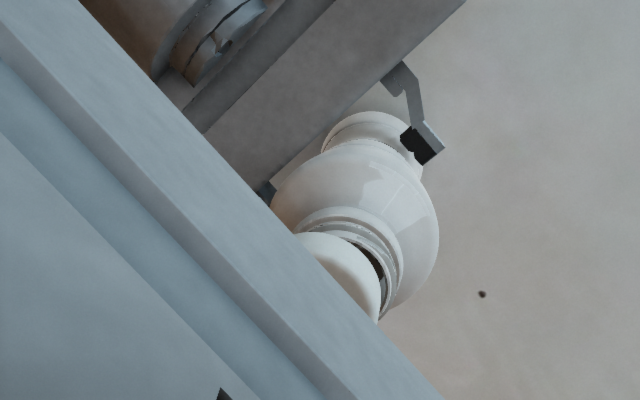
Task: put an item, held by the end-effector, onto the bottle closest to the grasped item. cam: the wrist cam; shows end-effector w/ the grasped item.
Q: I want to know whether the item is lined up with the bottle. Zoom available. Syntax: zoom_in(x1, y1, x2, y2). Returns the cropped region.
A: zoom_in(180, 110, 470, 400)
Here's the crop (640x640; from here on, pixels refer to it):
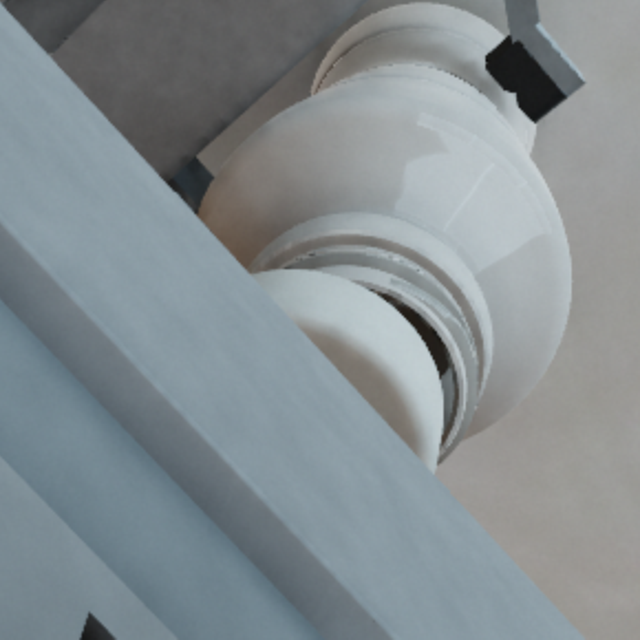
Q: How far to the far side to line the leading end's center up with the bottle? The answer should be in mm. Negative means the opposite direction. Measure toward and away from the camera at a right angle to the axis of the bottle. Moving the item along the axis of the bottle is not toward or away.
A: -2
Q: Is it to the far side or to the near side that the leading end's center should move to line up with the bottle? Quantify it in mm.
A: Near side, 2 mm
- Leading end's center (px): [301, 400]
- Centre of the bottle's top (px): [344, 389]
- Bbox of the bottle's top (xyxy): [227, 276, 467, 494]
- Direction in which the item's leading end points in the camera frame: [0.18, -0.29, 0.94]
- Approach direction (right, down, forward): [0.16, -0.30, 0.94]
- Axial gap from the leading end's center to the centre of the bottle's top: 3 mm
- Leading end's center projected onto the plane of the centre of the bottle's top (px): [305, 389]
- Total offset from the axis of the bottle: 6 mm
